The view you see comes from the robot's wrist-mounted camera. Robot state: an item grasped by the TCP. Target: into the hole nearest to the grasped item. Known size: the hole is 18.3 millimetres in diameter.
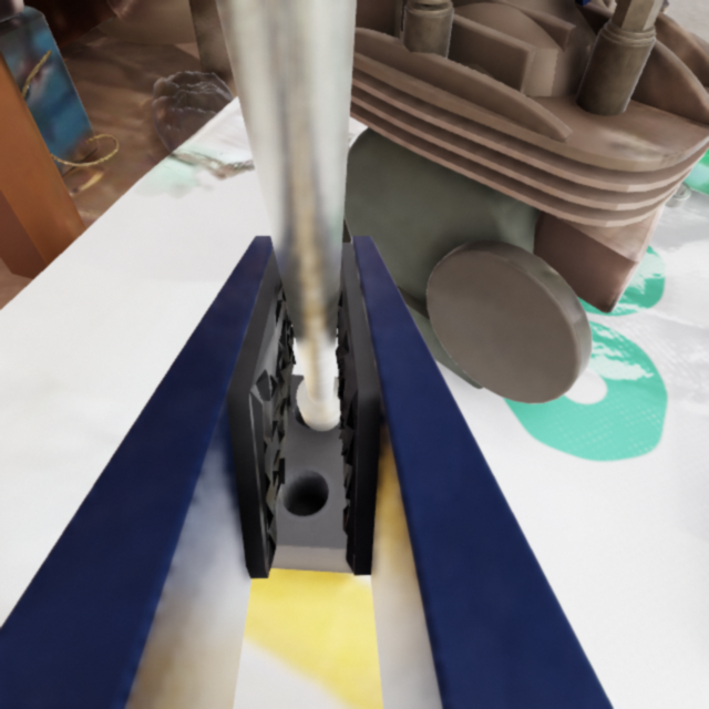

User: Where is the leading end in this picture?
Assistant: (322, 410)
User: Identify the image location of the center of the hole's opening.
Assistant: (314, 409)
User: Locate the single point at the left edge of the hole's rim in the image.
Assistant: (293, 411)
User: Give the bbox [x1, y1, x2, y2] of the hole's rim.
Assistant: [292, 391, 336, 428]
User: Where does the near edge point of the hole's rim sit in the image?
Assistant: (316, 428)
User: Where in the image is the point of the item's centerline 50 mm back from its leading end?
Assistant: (318, 388)
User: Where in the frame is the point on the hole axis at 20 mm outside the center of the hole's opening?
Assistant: (311, 383)
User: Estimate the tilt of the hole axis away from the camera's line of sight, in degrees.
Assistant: 30.2°
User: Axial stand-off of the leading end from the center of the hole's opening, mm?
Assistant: 6 mm
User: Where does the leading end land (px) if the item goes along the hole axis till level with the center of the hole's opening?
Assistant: (322, 417)
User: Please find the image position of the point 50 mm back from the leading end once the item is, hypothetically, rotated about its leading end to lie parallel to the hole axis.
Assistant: (316, 334)
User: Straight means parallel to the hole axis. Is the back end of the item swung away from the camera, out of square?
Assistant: No
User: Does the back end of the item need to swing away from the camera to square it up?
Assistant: Yes
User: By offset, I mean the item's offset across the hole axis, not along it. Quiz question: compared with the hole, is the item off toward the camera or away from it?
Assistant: Toward it
